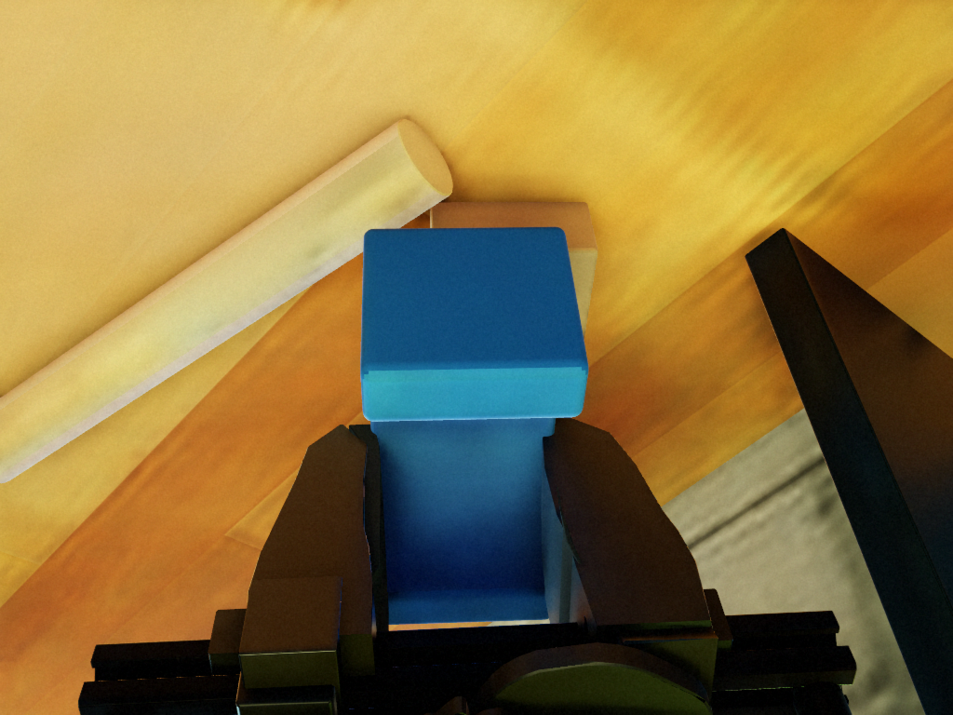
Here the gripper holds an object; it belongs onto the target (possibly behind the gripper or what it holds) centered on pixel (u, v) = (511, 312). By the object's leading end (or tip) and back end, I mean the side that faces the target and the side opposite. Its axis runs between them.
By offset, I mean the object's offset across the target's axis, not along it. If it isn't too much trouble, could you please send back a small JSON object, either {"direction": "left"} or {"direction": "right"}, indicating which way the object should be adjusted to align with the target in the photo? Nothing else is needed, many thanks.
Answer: {"direction": "right"}

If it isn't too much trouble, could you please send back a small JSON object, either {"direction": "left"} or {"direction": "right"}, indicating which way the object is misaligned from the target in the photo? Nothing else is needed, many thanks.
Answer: {"direction": "left"}

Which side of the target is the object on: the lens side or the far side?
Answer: the lens side

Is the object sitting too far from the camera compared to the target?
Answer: No
